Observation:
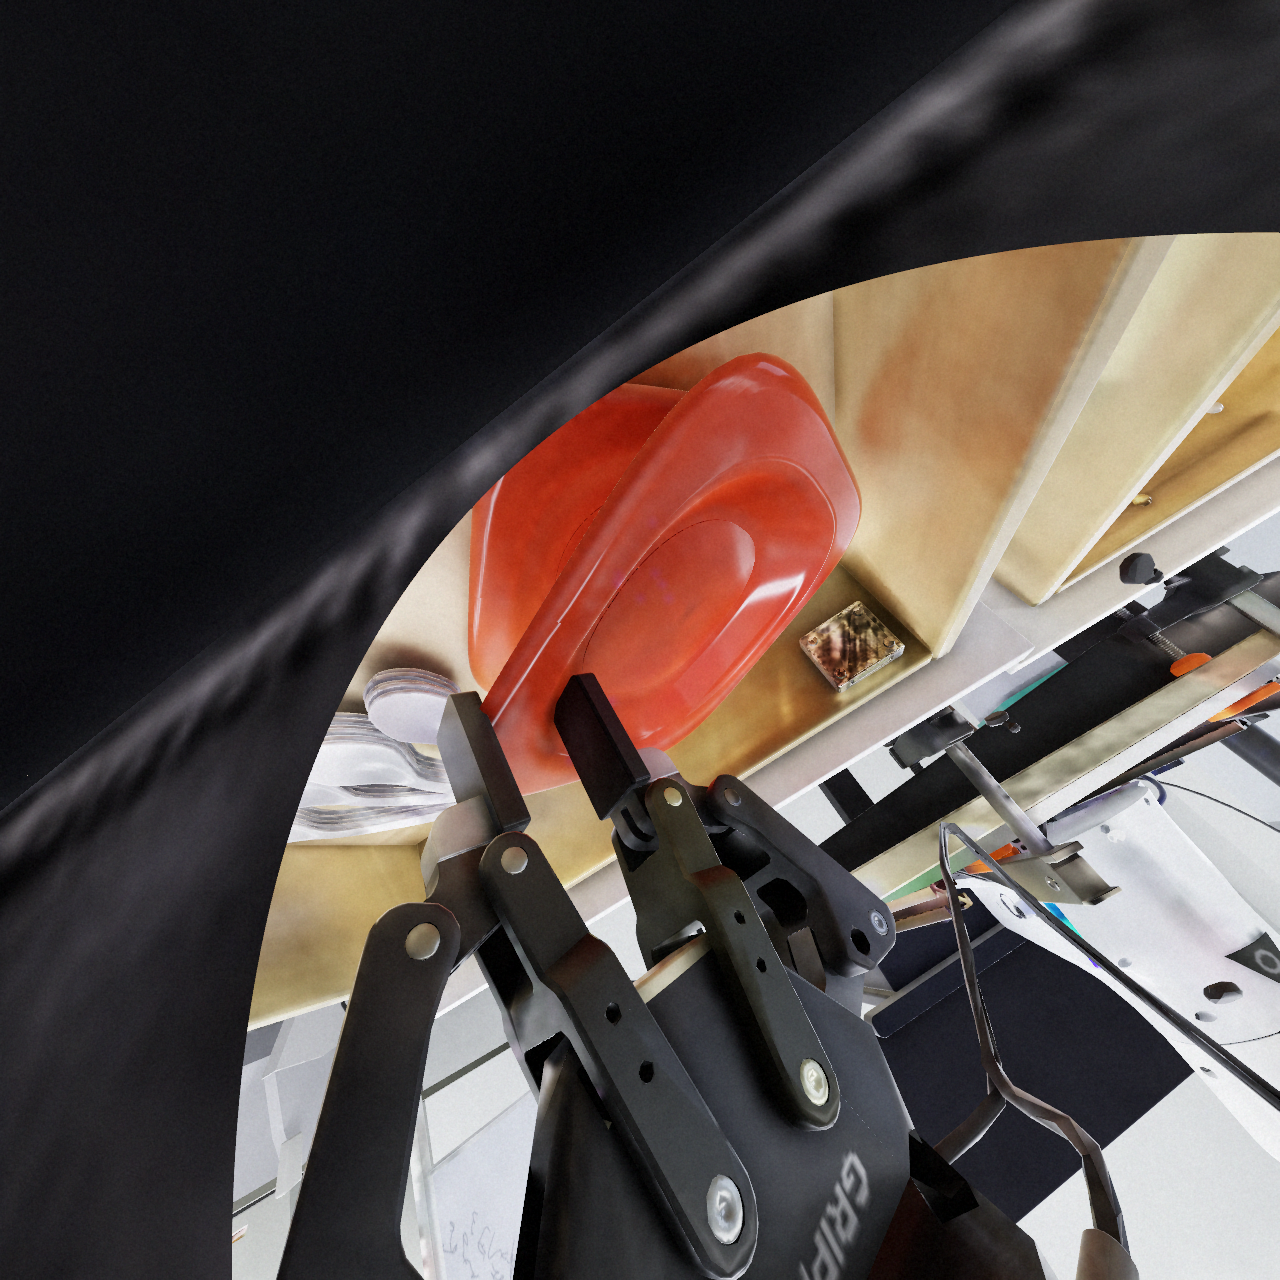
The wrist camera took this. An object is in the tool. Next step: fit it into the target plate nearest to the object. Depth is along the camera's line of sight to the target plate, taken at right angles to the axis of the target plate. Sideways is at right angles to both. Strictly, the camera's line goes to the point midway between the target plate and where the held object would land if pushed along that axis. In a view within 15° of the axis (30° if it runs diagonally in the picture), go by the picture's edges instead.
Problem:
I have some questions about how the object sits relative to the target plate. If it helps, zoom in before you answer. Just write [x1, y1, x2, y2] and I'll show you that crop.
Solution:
[130, 140, 890, 900]
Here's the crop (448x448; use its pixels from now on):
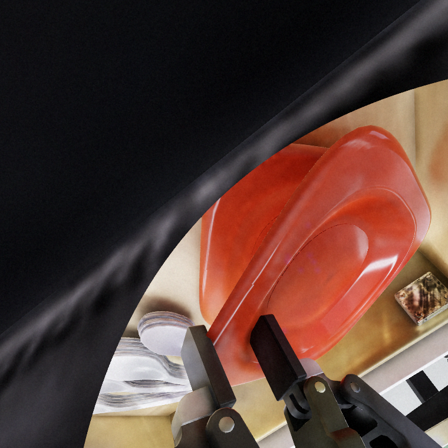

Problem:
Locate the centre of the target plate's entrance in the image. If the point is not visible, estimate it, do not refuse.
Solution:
(307, 260)

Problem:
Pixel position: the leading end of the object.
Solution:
(320, 279)

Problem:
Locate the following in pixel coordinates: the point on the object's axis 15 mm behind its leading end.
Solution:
(336, 294)

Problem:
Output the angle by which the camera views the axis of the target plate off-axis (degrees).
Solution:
53 degrees

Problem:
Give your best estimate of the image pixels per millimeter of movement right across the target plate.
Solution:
1.3

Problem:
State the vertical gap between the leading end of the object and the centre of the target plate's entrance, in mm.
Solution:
34.6 mm

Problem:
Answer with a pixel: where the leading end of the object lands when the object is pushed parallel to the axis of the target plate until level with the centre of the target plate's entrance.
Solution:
(297, 245)

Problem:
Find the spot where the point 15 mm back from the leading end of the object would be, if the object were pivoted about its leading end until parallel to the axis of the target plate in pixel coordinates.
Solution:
(332, 297)

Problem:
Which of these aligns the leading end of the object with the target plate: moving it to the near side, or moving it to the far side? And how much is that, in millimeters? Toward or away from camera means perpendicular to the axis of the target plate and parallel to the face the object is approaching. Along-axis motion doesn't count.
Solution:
far side, 21.5 mm

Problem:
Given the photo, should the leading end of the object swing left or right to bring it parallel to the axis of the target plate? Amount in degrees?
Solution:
right, 11 degrees

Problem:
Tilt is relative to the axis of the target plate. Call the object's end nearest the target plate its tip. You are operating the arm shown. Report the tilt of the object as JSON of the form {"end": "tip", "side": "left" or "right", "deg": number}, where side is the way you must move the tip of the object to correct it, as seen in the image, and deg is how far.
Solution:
{"end": "tip", "side": "right", "deg": 11}

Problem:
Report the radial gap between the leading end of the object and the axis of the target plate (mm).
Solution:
21.5 mm
